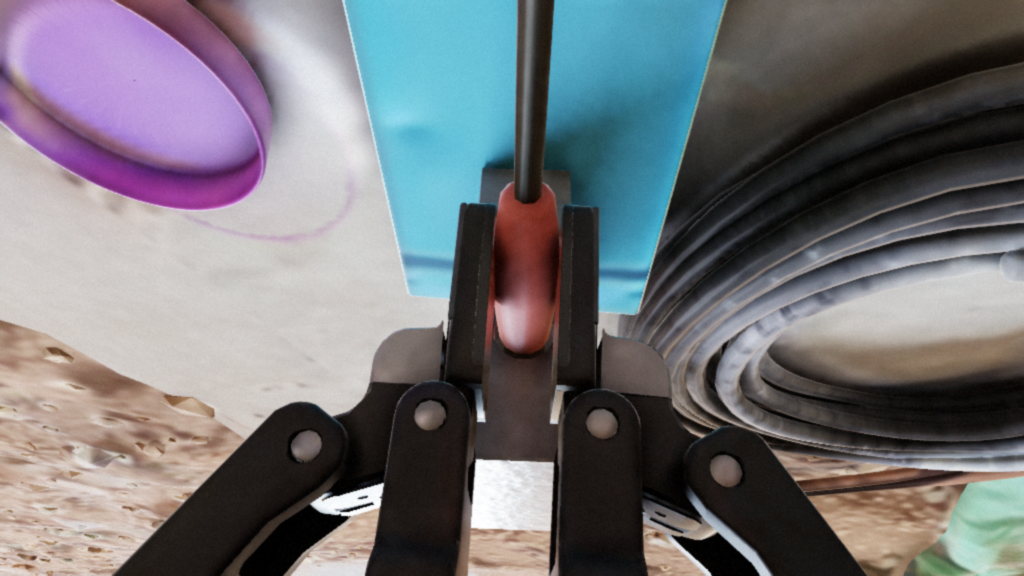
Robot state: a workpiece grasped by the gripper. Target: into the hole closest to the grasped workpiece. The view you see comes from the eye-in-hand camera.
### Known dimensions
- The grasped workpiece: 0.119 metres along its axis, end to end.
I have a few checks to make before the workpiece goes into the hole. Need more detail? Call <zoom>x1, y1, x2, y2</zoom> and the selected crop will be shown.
<zoom>430, 170, 690, 430</zoom>
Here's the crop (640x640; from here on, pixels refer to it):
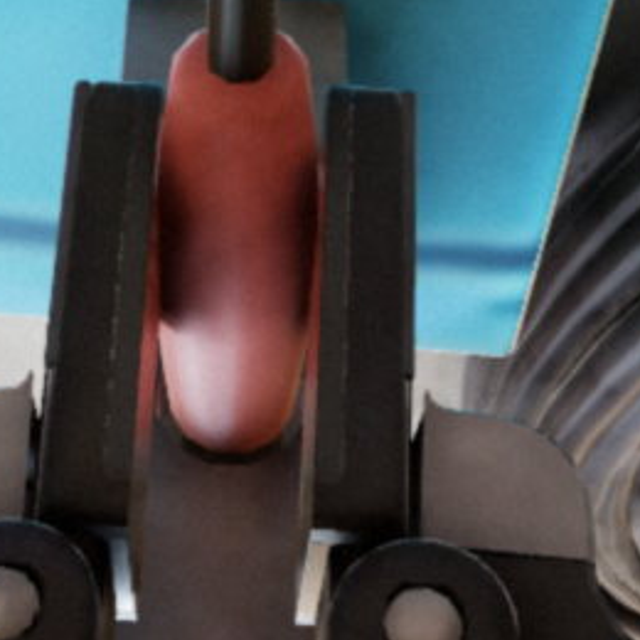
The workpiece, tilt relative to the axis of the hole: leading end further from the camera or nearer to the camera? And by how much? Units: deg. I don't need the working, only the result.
0°
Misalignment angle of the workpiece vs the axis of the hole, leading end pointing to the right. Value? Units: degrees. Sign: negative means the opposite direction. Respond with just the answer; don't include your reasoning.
0
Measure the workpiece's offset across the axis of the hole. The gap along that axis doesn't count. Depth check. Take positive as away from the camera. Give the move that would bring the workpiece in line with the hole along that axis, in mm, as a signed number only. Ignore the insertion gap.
+2
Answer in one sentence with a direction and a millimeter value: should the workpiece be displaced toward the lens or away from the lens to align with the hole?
It should be displaced 2 mm away from the lens.
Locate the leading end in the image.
x=231, y=409
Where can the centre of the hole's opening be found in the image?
x=231, y=397
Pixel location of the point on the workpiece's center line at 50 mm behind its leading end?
x=243, y=63
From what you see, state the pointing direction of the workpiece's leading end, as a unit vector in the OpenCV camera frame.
[0.00, 0.56, 0.83]
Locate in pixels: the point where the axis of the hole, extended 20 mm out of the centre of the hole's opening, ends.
x=234, y=285
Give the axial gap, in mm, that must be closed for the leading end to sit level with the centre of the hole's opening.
2 mm
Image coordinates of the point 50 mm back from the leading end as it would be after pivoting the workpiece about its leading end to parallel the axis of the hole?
x=240, y=64
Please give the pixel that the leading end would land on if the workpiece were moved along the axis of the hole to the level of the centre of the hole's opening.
x=231, y=419
